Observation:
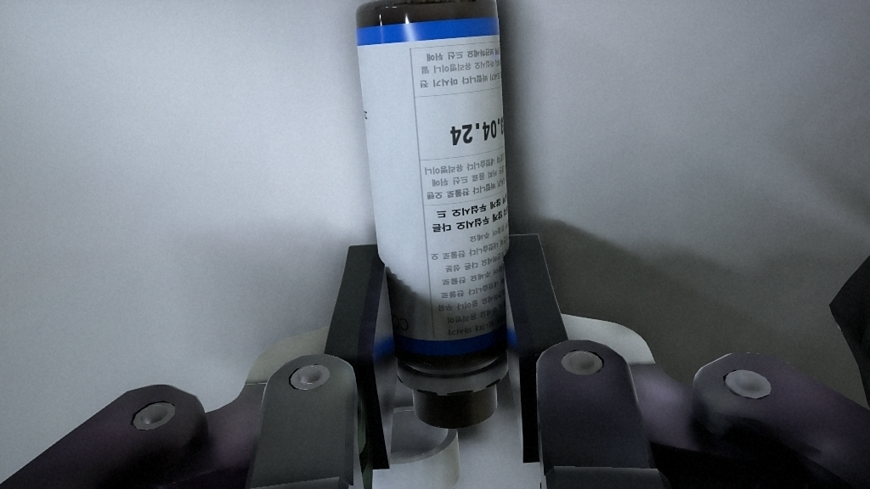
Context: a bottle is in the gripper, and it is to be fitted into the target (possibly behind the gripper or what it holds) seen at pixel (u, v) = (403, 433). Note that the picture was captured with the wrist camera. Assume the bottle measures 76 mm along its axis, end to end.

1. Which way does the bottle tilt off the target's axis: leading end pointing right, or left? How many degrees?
left, 1°

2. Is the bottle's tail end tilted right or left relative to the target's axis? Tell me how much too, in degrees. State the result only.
right, 1°

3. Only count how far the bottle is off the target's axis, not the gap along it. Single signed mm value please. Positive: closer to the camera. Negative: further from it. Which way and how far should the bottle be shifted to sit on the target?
-2

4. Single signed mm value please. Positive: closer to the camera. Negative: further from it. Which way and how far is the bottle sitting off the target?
2
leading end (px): [455, 407]
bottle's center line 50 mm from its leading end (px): [436, 155]
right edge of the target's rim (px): [448, 427]
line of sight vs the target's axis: 59°
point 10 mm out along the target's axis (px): [398, 388]
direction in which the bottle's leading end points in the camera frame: [0.08, 0.96, 0.28]
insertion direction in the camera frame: [0.10, 0.96, 0.27]
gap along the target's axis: 6 mm
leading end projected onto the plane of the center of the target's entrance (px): [458, 432]
